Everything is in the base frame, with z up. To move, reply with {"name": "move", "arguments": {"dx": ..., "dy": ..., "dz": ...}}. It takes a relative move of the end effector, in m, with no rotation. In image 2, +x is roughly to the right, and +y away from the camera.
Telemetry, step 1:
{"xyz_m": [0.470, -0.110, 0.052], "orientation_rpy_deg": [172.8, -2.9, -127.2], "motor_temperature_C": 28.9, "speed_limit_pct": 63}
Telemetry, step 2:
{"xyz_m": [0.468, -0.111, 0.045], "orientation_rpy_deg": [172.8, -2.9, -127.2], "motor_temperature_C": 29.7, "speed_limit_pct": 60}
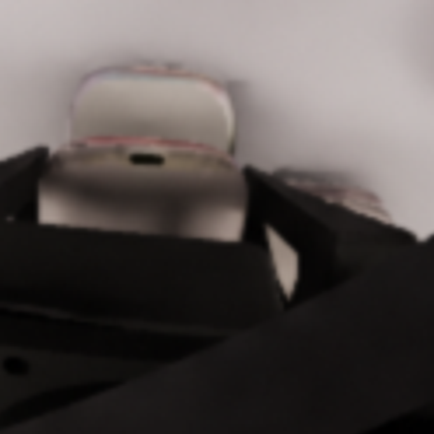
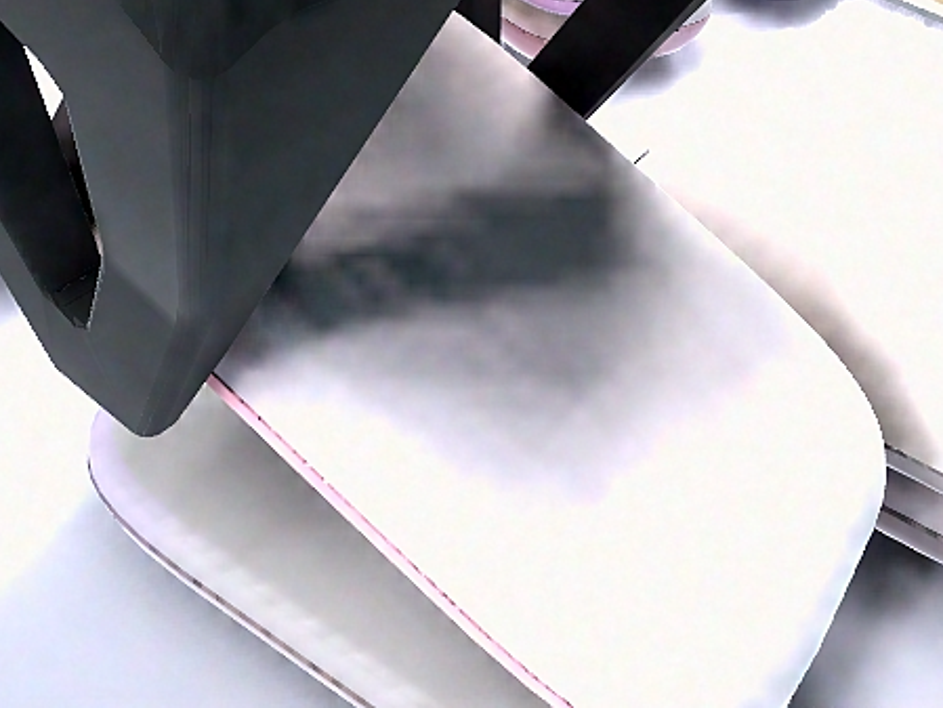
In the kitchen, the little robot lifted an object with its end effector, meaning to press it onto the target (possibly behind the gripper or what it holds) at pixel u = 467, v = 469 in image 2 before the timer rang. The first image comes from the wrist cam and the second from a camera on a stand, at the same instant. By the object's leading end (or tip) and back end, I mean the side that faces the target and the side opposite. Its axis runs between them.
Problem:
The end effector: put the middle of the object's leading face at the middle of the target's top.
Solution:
{"name": "move", "arguments": {"dx": 0.000, "dy": 0.001, "dz": -0.025}}
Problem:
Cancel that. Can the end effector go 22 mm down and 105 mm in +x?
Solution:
{"name": "move", "arguments": {"dx": 0.105, "dy": 0.000, "dz": -0.022}}
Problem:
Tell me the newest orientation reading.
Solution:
[172.8, -2.9, -127.2]
